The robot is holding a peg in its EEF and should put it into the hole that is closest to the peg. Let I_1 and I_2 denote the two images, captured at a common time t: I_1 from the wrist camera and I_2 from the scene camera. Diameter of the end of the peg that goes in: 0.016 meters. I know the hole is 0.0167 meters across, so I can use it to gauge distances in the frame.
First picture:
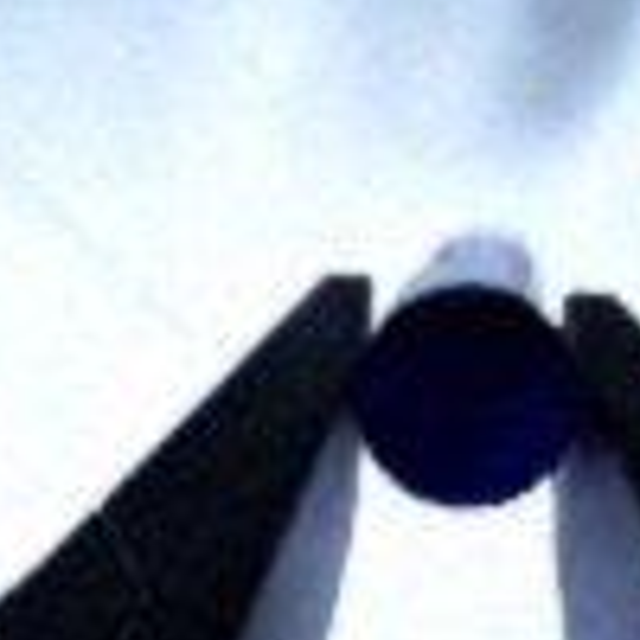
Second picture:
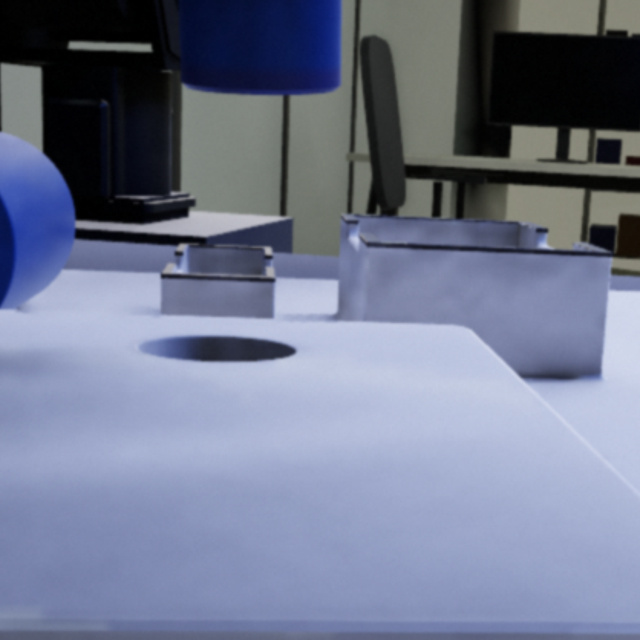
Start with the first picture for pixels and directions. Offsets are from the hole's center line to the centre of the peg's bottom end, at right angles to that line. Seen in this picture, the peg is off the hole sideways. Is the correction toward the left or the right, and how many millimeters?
Toward the right, 5.5 mm
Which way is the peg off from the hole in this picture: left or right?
left
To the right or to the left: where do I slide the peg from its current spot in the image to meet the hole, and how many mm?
To the right, 5.5 mm
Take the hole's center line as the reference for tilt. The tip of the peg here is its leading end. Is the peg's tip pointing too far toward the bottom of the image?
Yes
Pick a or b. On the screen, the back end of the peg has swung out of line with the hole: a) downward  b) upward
b
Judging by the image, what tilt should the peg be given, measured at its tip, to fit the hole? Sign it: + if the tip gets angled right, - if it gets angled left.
-3°
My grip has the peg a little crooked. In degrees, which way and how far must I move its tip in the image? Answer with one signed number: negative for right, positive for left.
3°
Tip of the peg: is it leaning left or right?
Right.
